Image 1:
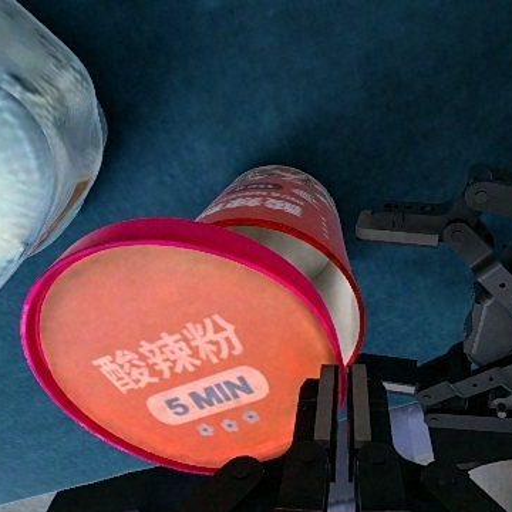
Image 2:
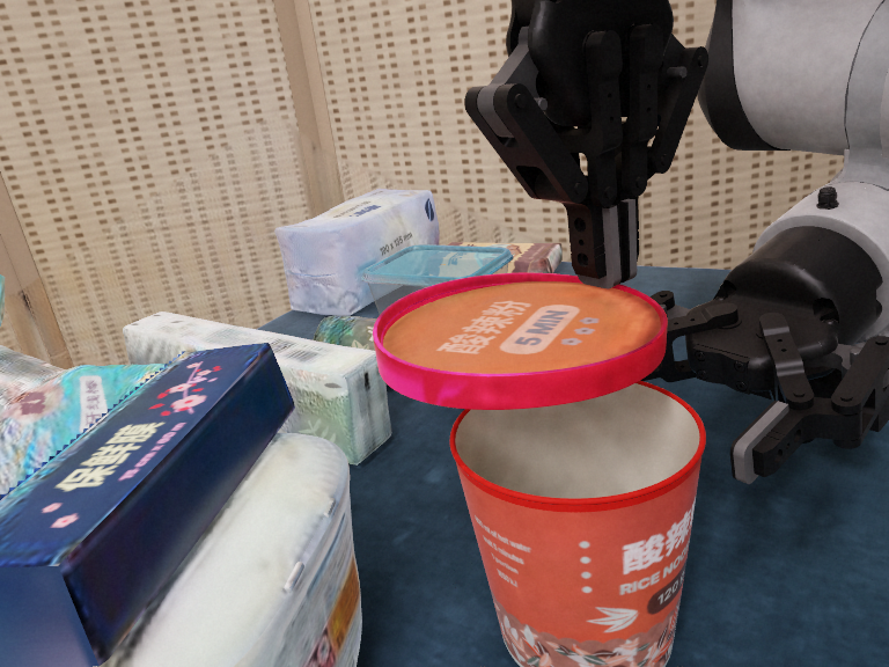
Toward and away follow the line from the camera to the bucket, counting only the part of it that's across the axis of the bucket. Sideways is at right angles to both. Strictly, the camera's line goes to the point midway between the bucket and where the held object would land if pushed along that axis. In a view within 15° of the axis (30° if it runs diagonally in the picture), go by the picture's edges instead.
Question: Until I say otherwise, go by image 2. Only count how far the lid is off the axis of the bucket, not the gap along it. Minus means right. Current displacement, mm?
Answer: 20.9 mm
